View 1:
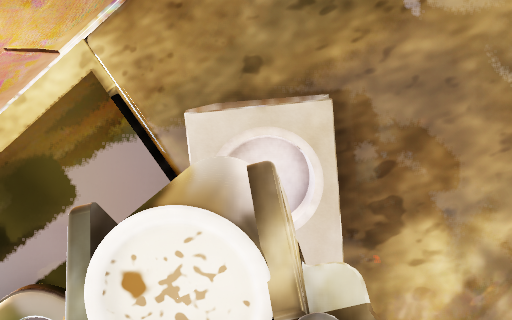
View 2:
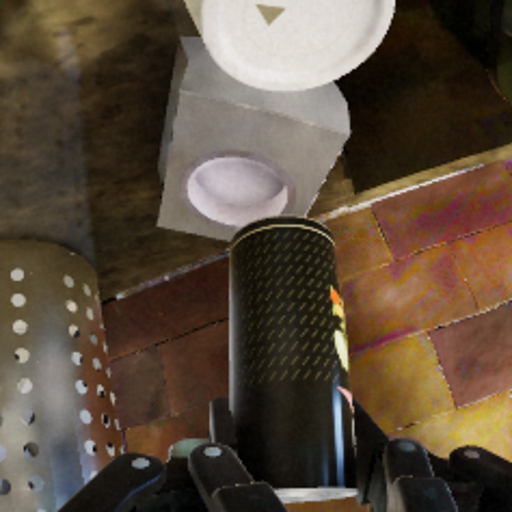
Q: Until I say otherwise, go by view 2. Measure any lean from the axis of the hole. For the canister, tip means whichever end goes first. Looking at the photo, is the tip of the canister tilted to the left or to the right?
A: To the left.
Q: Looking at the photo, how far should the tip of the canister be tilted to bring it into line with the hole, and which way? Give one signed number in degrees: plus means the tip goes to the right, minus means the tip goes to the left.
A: 7°
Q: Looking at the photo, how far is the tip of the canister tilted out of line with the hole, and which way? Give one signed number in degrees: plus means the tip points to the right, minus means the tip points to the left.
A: -7°
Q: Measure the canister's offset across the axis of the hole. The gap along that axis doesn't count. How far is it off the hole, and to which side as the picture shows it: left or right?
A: 19.2 mm to the right
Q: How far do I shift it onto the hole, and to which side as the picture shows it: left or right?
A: 19.2 mm to the left
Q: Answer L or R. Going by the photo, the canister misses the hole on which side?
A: R
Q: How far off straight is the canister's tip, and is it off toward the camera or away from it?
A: 4°, toward the camera
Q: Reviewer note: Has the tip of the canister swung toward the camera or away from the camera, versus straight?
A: The tip has swung 4° toward the camera.
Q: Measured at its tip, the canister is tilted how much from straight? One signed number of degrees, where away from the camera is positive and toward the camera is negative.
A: -4°
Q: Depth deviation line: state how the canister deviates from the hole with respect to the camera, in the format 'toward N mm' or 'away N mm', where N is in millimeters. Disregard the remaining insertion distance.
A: away 1.2 mm
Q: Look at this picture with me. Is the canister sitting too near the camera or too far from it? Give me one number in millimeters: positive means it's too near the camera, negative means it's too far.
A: -1.2 mm
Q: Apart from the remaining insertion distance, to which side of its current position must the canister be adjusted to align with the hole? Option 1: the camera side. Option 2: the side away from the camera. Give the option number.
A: 1
